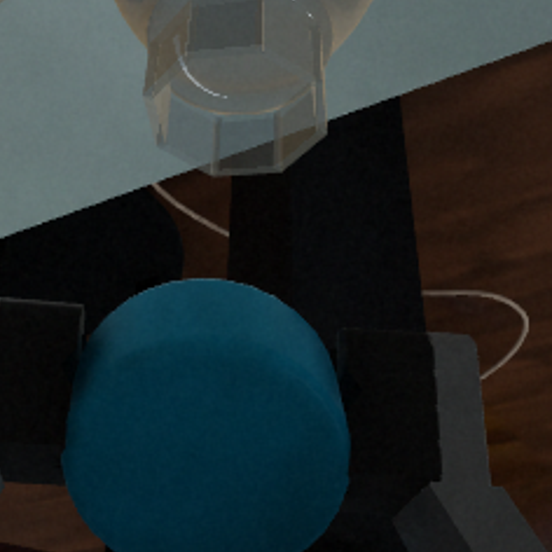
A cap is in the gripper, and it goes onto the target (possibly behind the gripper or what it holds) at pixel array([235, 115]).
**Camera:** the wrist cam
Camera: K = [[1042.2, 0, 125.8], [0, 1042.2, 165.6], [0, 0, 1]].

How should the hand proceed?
Swing the cap's back end 2.4° left and 26.3° away from the camera, pivoting on its leading end. Move the cap 2.1 mm right and 10.1 mm toward the camera. Then slide it straight on.
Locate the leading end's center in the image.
[204, 391]
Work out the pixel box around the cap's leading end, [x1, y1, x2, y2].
[75, 274, 335, 497]
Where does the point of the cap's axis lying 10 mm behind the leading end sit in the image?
[204, 441]
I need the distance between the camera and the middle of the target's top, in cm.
14.2 cm
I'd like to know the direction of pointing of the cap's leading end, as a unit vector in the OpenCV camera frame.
[0.06, -0.35, 0.93]
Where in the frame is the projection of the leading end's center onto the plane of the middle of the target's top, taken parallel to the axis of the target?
[217, 165]
